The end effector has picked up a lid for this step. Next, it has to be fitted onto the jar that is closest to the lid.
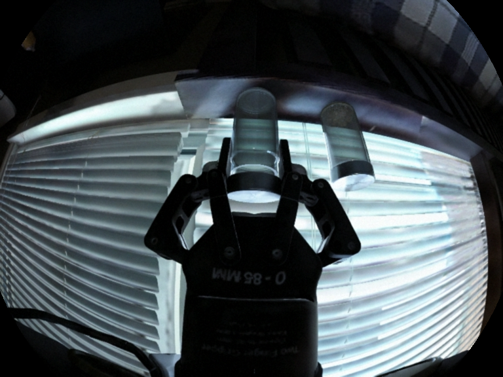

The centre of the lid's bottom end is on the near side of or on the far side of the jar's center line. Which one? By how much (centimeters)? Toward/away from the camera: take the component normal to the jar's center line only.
0.09 cm to the far side
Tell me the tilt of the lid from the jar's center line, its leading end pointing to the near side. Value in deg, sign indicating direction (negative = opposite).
5
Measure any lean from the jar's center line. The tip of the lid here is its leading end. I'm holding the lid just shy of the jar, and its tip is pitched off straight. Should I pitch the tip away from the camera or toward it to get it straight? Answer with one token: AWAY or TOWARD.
AWAY
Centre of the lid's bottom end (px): x=254, y=181
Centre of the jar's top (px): x=254, y=175
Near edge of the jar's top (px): x=254, y=163
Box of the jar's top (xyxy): [230, 163, 277, 183]
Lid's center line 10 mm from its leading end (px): x=253, y=193
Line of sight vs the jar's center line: 65°
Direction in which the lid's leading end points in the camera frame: [0.04, -0.96, 0.27]
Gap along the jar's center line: 0.51 cm
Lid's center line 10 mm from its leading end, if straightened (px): x=253, y=192
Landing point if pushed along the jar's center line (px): x=254, y=175
